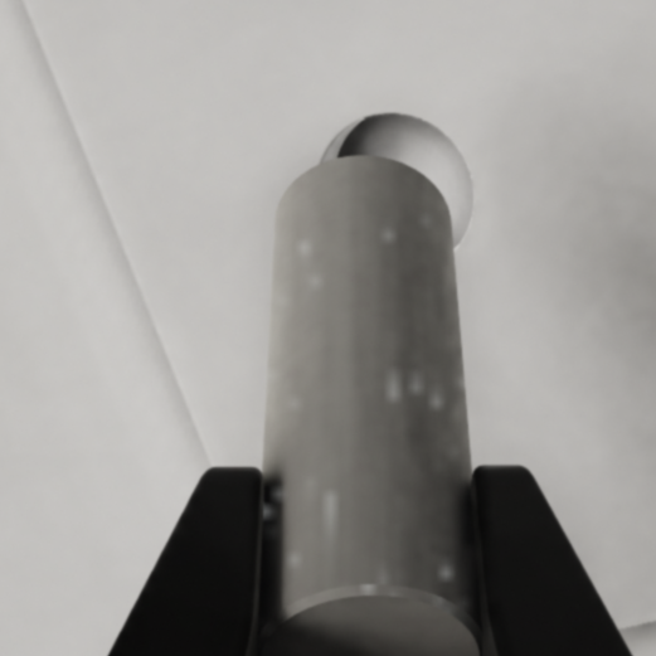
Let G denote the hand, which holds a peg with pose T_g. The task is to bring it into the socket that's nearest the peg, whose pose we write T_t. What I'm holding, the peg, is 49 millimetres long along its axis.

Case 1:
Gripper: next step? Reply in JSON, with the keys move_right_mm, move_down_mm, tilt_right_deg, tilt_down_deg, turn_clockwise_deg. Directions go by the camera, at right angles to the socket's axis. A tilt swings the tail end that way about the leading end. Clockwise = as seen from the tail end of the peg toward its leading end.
{"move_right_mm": -2.8, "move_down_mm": 1.5, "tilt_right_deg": -13, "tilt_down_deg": -26, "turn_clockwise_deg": 0}
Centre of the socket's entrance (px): (394, 195)
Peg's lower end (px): (363, 225)
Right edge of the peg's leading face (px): (451, 216)
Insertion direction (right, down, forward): [0.17, -0.34, 0.93]
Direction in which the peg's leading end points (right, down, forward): [-0.07, -0.72, 0.69]
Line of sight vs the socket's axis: 17°
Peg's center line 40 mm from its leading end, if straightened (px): (214, 341)
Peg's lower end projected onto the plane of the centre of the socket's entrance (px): (420, 182)
